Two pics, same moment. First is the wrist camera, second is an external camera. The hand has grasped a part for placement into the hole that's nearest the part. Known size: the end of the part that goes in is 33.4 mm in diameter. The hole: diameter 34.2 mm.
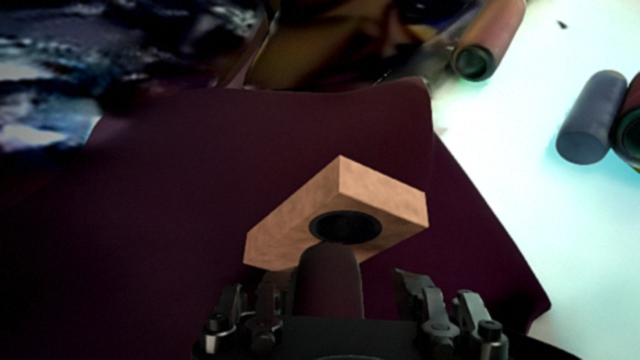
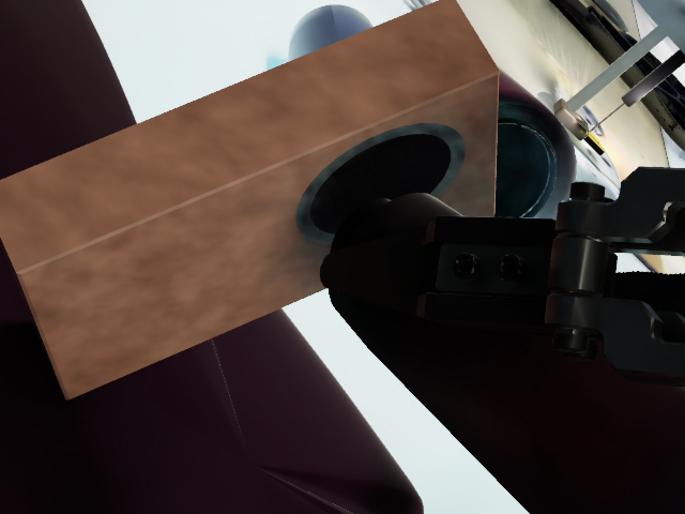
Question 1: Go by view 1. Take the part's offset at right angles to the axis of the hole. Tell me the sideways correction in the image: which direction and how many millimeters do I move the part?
Right, 9 mm

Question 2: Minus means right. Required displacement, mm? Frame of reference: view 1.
-9 mm

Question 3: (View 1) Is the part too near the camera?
No

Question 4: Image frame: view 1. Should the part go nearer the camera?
Yes

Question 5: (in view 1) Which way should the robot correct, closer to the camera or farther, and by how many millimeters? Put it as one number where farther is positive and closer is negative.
-6 mm

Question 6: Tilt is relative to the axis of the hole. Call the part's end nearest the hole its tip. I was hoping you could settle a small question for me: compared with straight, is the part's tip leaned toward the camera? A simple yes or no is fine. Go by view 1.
No

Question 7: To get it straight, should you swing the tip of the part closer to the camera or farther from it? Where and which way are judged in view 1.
closer

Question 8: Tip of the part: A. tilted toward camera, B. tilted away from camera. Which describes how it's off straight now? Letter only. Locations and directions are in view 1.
B
